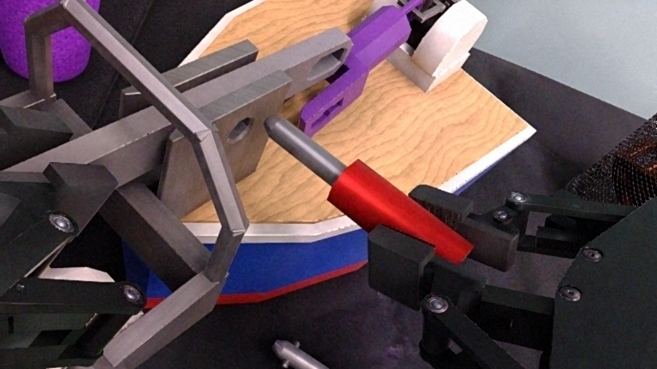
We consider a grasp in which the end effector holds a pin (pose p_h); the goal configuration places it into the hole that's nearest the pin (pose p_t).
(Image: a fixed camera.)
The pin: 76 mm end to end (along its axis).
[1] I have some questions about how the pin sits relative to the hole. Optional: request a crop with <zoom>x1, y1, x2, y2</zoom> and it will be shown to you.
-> <zoom>200, 60, 360, 220</zoom>
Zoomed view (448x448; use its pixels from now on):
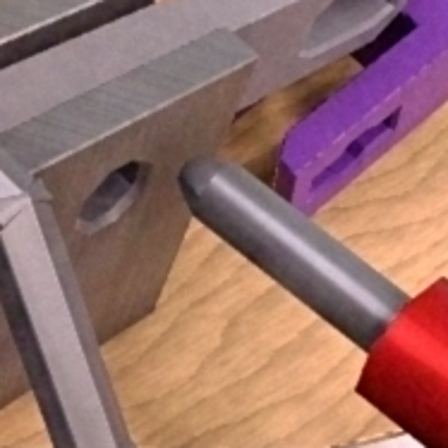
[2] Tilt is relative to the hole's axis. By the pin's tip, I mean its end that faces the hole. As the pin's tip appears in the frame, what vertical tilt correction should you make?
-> Tip tilted up
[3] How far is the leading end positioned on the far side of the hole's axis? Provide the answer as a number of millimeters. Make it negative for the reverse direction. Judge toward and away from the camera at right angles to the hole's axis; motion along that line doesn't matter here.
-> 3.5
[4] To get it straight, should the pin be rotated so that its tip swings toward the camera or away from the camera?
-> Toward the camera
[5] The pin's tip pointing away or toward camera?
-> away
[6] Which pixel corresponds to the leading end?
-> [188, 169]
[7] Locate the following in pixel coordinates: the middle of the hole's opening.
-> [113, 195]
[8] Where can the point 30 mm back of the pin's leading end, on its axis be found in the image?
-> [381, 319]
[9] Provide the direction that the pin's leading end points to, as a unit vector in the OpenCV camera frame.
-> [-0.75, -0.60, 0.28]
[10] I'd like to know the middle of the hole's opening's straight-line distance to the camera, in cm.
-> 17.7 cm
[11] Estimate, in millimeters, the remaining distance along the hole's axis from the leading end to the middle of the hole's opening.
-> 3.0 mm
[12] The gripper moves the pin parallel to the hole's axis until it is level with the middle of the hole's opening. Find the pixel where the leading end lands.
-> [171, 152]
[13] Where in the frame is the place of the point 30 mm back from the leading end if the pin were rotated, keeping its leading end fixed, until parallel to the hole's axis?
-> [370, 341]
